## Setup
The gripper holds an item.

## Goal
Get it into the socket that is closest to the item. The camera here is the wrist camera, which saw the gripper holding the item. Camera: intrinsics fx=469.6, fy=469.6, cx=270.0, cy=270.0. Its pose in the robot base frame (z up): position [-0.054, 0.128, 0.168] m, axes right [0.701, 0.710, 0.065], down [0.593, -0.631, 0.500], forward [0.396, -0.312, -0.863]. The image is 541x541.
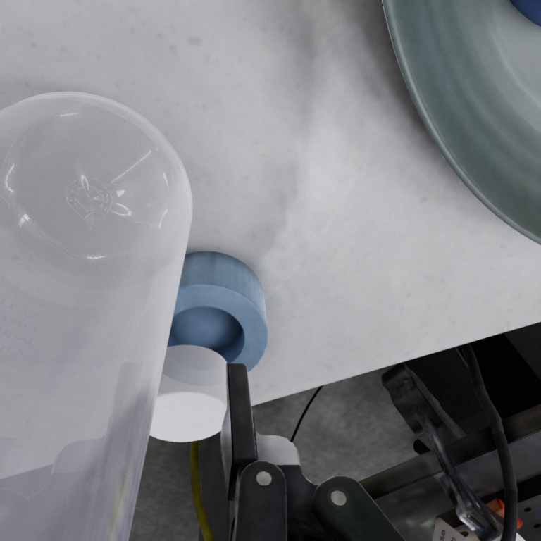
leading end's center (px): (185, 372)
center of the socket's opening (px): (204, 339)
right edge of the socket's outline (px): (244, 343)
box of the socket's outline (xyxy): [163, 306, 244, 370]
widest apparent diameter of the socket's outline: 81 px
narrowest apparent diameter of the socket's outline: 64 px
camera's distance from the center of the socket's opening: 18.1 cm
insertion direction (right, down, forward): [-0.06, -0.50, 0.86]
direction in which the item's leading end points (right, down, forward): [-0.10, -0.67, 0.73]
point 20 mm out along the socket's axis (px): (201, 376)
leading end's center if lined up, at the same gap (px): (201, 374)
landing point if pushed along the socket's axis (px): (190, 337)

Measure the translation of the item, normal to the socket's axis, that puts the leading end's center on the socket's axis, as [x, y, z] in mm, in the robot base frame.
[4.5, 2.9, 0.0]

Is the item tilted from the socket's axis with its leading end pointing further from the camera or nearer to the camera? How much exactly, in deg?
nearer, 12°

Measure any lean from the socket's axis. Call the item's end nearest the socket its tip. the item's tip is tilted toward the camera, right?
yes

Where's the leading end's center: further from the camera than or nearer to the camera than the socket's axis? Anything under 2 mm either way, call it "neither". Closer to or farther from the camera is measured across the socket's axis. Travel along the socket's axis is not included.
neither

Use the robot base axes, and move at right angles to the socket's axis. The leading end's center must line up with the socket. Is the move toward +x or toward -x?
+x

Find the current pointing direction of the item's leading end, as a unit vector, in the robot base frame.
[-0.18, 0.12, -0.98]

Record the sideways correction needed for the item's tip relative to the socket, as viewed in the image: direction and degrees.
Right, 4°

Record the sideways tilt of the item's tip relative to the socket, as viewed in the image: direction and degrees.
Left, 4°
